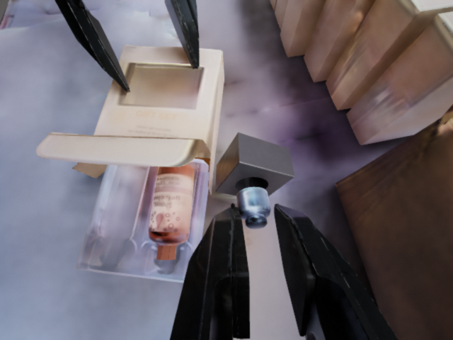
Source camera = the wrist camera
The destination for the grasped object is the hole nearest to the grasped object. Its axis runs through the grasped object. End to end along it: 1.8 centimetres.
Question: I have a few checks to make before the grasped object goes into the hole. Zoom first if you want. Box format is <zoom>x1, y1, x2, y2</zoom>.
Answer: <zoom>200, 150, 300, 250</zoom>
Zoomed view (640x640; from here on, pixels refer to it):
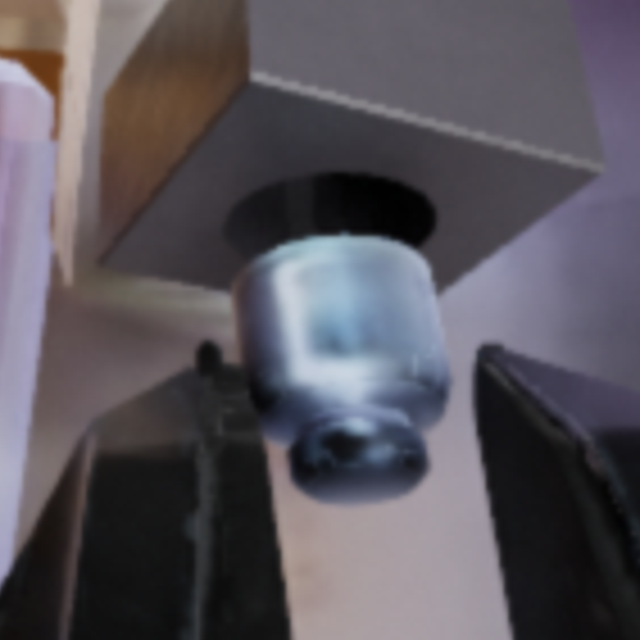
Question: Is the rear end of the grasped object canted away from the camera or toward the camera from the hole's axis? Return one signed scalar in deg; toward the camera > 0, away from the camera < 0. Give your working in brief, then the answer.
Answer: If it were straight, the grasped object would be seen about 63° from end-on
It's seen about 61° from end-on
Its rear end leans 63 - 61 = 2° toward the camera, so its leading end points away from the camera
So: 2
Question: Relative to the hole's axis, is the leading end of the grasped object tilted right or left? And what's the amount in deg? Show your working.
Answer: Leading end at (329, 285)
10 mm back along its center line: (346, 389)
If it were straight, that would be at (337, 392)
The difference has a component of 8.5 px right
At about 12.11 px/mm, that's 8.5 / 12.11 = 0.7 mm
Its rear end leans asin(0.7 / 10) = 4° that way, so its leading end points left
So: 4° left
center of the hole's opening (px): (329, 226)
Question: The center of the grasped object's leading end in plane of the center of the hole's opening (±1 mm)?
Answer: no
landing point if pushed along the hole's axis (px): (324, 222)
